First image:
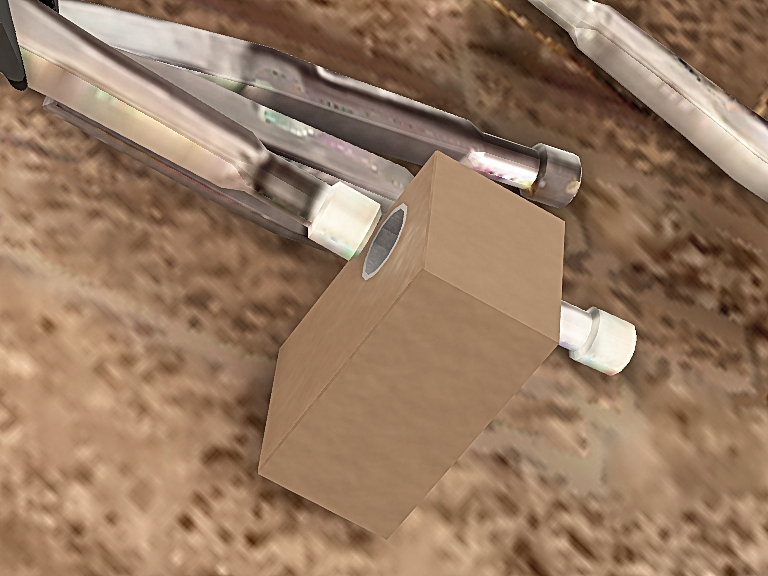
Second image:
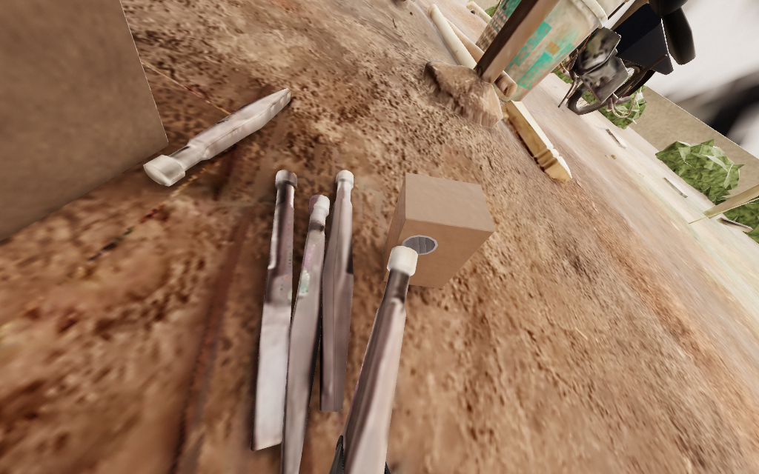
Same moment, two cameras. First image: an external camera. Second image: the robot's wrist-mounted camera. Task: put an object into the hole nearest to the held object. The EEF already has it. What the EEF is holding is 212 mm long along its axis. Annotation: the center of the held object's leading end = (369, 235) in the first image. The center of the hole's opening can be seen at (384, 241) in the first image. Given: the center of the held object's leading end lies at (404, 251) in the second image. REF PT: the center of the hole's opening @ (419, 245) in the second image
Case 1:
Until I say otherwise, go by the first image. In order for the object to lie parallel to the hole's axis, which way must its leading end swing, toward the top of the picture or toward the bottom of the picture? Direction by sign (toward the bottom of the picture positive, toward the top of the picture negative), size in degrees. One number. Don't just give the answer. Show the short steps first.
Leading end at (369, 235)
50 mm back along its center line: (227, 154)
If it were straight, that would be at (228, 158)
The difference has a component of 2.8 px toward the top of the picture
At about 3.29 px/mm, that's 2.8 / 3.29 = 0.9 mm
Its rear end leans asin(0.9 / 50) = 1° that way, so its leading end points toward the bottom of the picture
Final answer: -1
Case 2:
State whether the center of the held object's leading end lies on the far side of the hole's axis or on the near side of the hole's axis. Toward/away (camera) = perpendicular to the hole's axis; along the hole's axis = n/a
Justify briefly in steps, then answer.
The first image: leading end at (369, 235), hole at (384, 241)
The second image: leading end at (404, 251), hole at (419, 245)
Let g be the gap along the axis, d the offset away from the first image's camera, and s the offset downward in the first image
s ≈ 0.5 mm
In the first image it looks 5.1 mm out along the axis: 0.97 g + 0.26 d = 5.1
In the second image it looks -11.1 mm across the axis (right is positive): -0.96 d + 0.28 s = -11.1
Solving: g = 2.1 mm, d = 11.7 mm
Final answer: Far side
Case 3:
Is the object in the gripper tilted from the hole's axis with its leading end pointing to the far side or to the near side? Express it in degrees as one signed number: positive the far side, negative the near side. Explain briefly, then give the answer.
If it were straight, the object would be seen about 75° from end-on
It's seen about 86° from end-on
Its rear end leans 86 - 75 = 11° to the far side, so its leading end points to the near side
Final answer: -11
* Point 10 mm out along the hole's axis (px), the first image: (356, 226)
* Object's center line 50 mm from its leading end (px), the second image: (390, 317)
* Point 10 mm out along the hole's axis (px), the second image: (419, 257)
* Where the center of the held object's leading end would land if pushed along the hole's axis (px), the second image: (404, 248)
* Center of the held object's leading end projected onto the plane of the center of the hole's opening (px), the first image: (375, 238)
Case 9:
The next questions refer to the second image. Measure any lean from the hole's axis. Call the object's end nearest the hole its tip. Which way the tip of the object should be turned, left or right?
It should be turned to the left.
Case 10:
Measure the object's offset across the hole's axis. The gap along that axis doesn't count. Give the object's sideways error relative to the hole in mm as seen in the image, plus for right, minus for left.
-10.9 mm
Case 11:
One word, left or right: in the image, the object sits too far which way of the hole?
left
